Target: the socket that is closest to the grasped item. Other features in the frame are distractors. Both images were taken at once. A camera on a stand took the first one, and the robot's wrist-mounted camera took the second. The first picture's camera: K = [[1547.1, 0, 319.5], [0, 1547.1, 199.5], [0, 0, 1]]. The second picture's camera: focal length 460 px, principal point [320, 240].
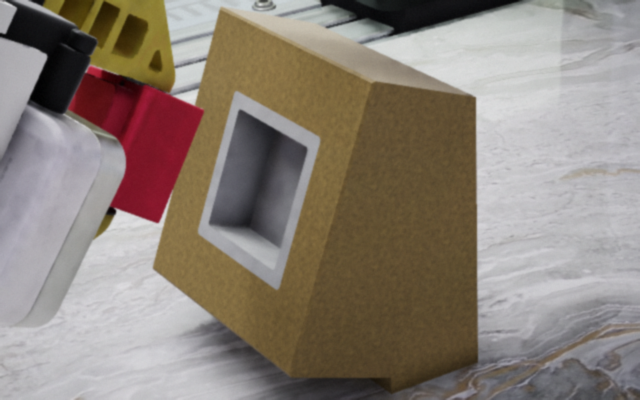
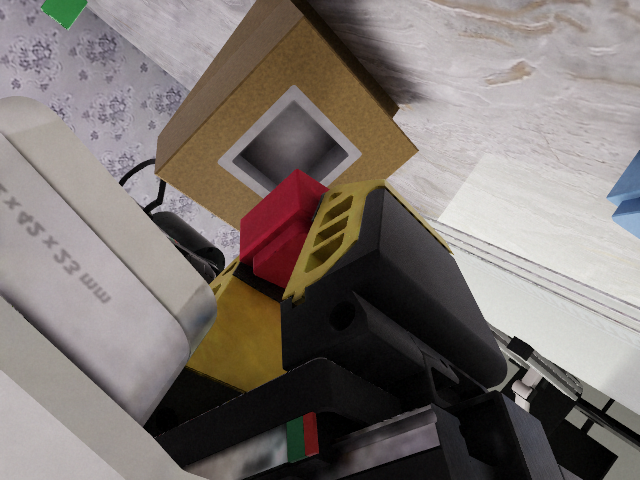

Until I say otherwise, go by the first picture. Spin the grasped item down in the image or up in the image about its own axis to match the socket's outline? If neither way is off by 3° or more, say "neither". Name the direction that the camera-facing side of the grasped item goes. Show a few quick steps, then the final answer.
Across its leading end, its midline runs from [130, 210] to [175, 99]
Matched to the socket, that would run from [127, 208] to [178, 100]
So it's rolled about 7° up in the image
Answer: down
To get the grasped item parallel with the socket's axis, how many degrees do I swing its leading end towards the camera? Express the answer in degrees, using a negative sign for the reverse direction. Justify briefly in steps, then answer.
Leading end at [152, 154]
10 mm back along its center line: [121, 142]
If it were straight, that would be at [120, 151]
The difference has a component of 0.2 px closer to the camera
At about 1.96 px/mm, that's 0.2 / 1.96 = 0.1 mm
Its rear end leans asin(0.1 / 10) = 1° that way, so its leading end points farther from the camera
Answer: 1
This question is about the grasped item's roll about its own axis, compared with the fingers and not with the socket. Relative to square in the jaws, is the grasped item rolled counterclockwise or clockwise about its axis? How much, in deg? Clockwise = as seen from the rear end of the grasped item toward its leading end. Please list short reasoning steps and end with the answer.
Across its leading end, its midline runs from [130, 210] to [175, 99]
Square in the fingers, that would run from [127, 208] to [178, 100]
So it's rolled about 6° counterclockwise
Answer: counterclockwise, 6°
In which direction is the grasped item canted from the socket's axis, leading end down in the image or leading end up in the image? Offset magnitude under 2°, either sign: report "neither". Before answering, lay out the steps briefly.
Leading end at [152, 154]
10 mm back along its center line: [121, 142]
If it were straight, that would be at [120, 151]
The difference has a component of 8.8 px up in the image
At about 3.84 px/mm, that's 8.8 / 3.84 = 2.3 mm
Its rear end leans asin(2.3 / 10) = 13° that way, so its leading end points down in the image
Answer: down
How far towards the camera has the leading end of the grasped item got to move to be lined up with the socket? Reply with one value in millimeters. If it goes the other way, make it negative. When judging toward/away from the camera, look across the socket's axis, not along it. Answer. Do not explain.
-0.2
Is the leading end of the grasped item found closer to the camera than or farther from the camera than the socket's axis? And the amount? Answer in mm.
closer, 0.2 mm
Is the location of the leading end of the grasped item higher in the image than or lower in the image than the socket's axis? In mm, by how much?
higher, 6.2 mm
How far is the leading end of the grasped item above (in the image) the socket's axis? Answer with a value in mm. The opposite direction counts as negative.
6.2
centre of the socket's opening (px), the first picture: [256, 187]
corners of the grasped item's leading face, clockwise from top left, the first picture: [146, 89], [205, 110], [159, 224], [103, 196]
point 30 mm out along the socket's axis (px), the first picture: [165, 179]
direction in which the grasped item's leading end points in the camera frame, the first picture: [0.73, 0.30, 0.61]
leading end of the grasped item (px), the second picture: [300, 215]
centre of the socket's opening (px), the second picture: [292, 158]
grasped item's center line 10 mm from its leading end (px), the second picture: [302, 235]
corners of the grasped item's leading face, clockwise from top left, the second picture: [239, 220], [296, 167], [361, 209], [303, 254]
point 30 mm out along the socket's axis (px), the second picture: [307, 195]
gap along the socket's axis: 34.7 mm
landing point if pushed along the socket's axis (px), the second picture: [284, 169]
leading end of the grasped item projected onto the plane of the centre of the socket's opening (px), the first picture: [258, 165]
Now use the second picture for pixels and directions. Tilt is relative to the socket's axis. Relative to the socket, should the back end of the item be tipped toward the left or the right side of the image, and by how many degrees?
Toward the right side, 10 degrees
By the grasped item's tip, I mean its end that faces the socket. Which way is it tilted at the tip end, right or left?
right
